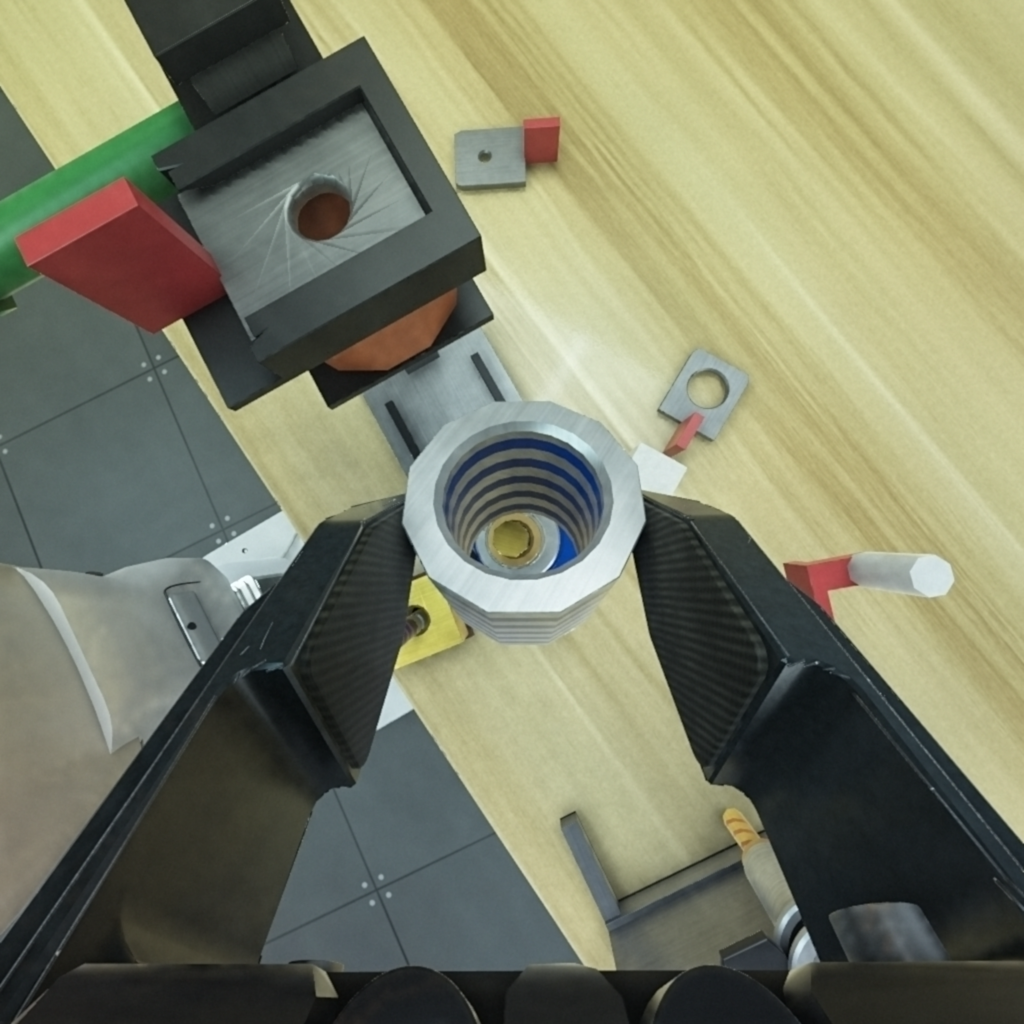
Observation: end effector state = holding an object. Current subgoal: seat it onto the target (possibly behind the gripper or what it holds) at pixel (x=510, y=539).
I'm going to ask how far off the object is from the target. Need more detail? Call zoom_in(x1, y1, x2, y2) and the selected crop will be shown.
zoom_in(380, 420, 630, 670)
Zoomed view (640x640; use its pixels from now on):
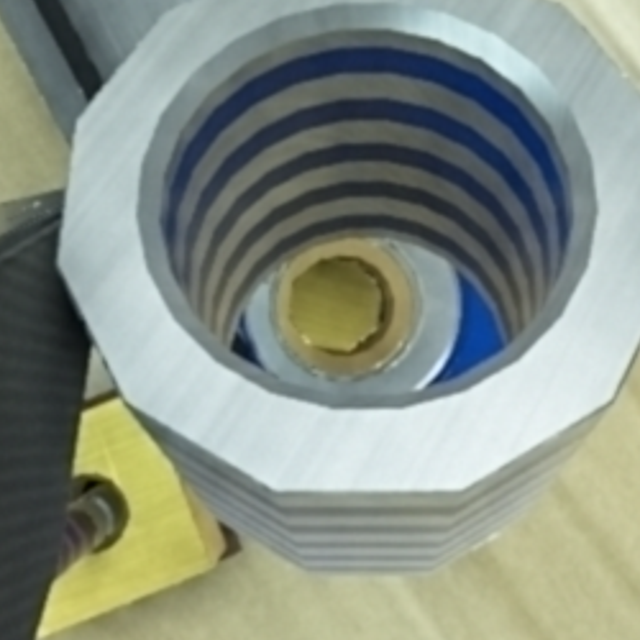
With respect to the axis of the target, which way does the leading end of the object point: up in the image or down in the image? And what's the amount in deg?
down, 22°
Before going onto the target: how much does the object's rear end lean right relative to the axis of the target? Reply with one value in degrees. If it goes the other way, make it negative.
1
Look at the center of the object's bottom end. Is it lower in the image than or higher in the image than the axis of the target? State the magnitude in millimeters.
lower, 7 mm
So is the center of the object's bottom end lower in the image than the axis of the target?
yes
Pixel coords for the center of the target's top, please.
(334, 305)
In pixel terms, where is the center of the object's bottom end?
(367, 367)
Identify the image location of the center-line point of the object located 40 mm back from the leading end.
(365, 210)
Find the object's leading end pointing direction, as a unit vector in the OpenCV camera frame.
[0.03, 0.43, 0.90]
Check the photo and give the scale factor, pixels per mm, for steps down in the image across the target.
7.9
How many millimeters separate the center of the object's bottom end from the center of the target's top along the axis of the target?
Can't tell exactly from nearly end-on: probably 2 to 16 mm. A look from the side would help.
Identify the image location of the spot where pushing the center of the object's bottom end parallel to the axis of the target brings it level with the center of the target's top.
(368, 361)
